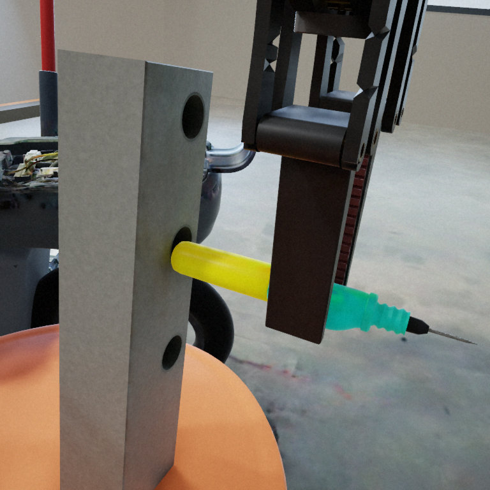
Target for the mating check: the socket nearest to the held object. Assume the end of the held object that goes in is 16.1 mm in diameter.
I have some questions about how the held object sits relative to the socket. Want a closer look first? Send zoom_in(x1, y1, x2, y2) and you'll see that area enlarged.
zoom_in(120, 160, 310, 350)
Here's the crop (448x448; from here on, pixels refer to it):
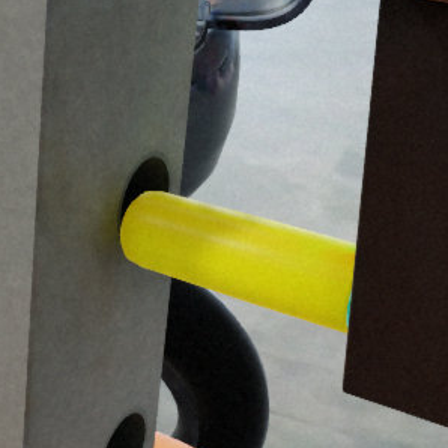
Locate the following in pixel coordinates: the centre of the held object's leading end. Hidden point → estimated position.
(131, 223)
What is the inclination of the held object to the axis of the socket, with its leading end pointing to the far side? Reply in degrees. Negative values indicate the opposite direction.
-1
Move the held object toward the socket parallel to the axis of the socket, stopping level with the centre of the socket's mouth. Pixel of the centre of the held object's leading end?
(121, 219)
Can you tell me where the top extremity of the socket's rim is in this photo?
(158, 157)
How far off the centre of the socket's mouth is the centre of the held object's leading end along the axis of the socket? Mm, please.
2.5 mm
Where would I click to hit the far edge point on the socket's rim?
(165, 207)
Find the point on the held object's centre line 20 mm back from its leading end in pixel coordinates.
(221, 249)
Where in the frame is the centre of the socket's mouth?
(145, 201)
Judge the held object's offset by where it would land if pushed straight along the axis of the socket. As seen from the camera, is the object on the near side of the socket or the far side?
near
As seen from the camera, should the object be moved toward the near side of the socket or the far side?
far
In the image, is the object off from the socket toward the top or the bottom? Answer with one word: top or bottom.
bottom
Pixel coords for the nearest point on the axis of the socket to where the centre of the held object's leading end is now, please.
(156, 204)
